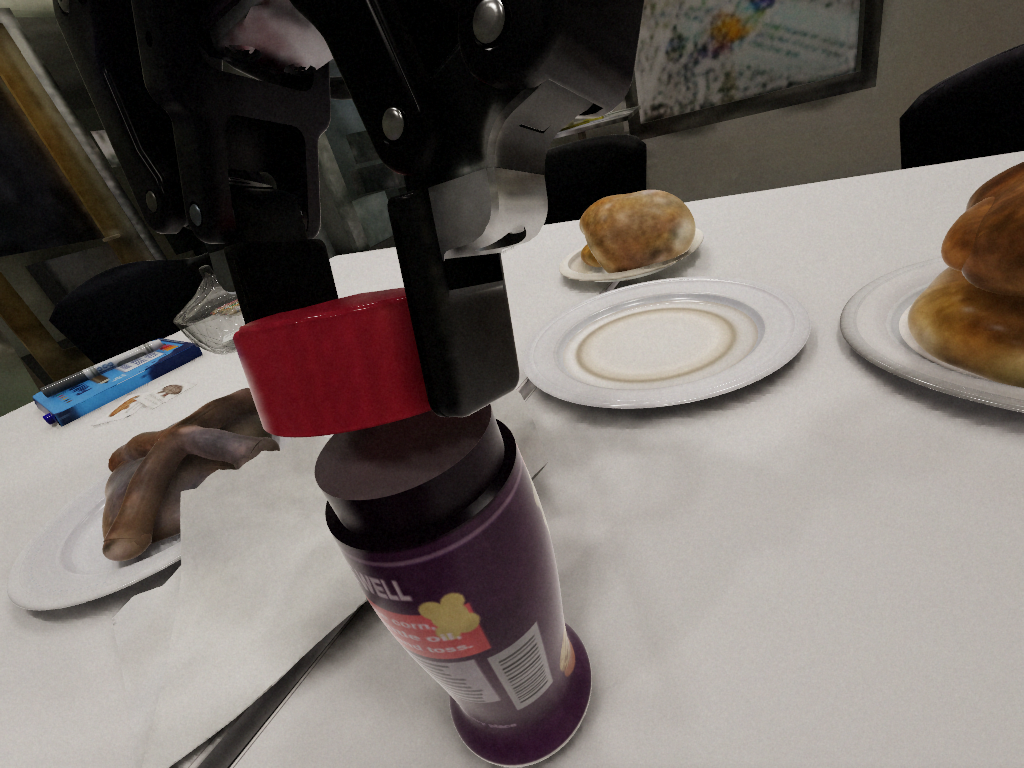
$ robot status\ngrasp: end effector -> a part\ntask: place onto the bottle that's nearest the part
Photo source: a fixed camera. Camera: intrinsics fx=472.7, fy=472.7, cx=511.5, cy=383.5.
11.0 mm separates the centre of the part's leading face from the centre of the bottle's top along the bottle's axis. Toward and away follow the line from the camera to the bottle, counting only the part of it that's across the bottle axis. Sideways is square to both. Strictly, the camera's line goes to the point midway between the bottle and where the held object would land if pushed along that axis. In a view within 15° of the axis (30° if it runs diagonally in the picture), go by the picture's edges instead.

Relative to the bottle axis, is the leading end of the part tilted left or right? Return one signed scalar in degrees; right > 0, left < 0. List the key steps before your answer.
Leading end at [385, 392]
20 mm back along its center line: [362, 302]
If it were straight, that would be at [347, 309]
The difference has a component of 17.1 px right
At about 5.04 px/mm, that's 17.1 / 5.04 = 3.4 mm
Its top leans asin(3.4 / 20) = 10° that way, so its leading end points left
So: -10
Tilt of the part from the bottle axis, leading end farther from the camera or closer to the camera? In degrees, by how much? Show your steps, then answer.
If it were straight, the part would be seen about 66° from end-on
It's seen about 78° from end-on
Its top leans 78 - 66 = 12° farther from the camera, so its leading end points closer to the camera
So: 12° closer
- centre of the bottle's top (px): [403, 433]
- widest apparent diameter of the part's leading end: 240 px
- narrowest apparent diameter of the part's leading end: 50 px
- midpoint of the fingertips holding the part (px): [388, 408]
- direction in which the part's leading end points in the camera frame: [0.18, 0.95, 0.25]
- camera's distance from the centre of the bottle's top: 11.2 cm
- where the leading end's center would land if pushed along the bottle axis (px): [404, 432]
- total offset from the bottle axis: 0.3 mm
